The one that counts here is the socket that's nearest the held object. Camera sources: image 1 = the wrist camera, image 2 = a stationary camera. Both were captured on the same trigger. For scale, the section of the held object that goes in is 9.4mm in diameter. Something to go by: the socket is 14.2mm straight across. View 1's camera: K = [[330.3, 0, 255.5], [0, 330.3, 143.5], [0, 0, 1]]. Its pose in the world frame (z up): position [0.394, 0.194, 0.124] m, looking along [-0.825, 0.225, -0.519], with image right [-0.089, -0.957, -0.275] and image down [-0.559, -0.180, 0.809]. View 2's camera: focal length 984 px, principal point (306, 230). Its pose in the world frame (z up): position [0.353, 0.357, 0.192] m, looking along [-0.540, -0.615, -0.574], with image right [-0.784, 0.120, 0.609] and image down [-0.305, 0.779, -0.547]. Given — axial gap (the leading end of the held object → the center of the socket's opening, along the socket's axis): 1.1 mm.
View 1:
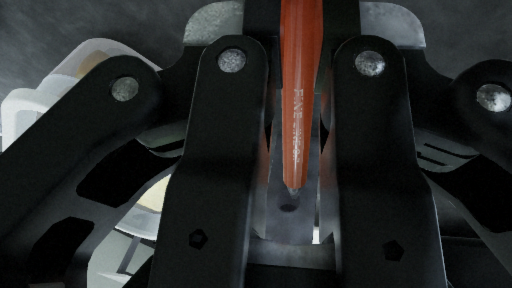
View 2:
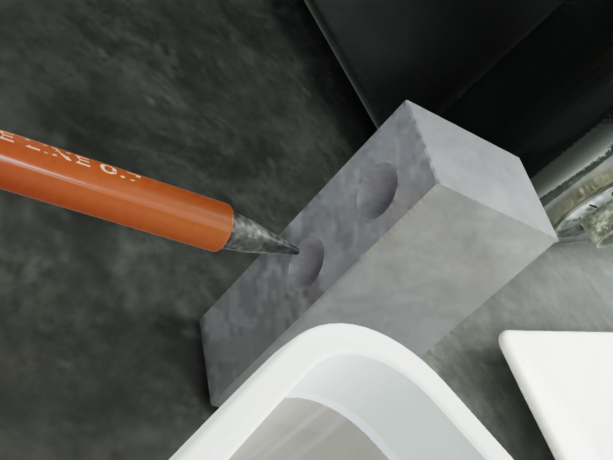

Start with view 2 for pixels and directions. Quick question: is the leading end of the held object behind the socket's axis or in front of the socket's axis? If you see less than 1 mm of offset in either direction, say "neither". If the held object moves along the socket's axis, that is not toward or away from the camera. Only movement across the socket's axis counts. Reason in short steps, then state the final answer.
View 2: leading end at (298, 252), socket at (305, 263)
View 1: leading end at (294, 199), socket at (287, 200)
Let g be the gap along the axis, d the offset away from view 2's camera, and s the offset downward in view 2
s ≈ -1.9 mm
In view 2 it looks 2.6 mm out along the axis: 0.84 g + 0.55 d = 2.6
In view 1 it looks 3.7 mm across the axis (right is positive): 0.86 d - 0.51 s = 3.7
Solving: g = 1.0 mm, d = 3.2 mm
=> Behind

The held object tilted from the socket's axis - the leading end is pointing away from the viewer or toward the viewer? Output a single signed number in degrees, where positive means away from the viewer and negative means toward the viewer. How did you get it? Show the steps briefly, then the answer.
Leading end at (298, 252)
50 mm back along its center line: (114, 194)
If it were straight, that would be at (121, 186)
The difference has a component of 3.5 px away from the viewer
At about 1.69 px/mm, that's 3.5 / 1.69 = 2.1 mm
Its tail end leans asin(2.1 / 50) = 2° that way, so its leading end points toward the viewer
=> -2

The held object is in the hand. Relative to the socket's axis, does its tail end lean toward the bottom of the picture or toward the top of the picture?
Down

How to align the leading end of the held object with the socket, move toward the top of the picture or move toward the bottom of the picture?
Down
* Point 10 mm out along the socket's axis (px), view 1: (287, 192)
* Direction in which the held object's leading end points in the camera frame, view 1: [0.08, 0.61, 0.79]
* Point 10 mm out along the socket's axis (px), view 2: (273, 251)
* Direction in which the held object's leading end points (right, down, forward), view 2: [0.82, 0.27, 0.51]
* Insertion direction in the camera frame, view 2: [0.78, 0.31, 0.54]
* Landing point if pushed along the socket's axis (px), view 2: (302, 253)
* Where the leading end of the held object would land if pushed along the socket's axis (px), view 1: (294, 200)

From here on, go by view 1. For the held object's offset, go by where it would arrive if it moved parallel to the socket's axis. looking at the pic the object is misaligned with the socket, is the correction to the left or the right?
to the left
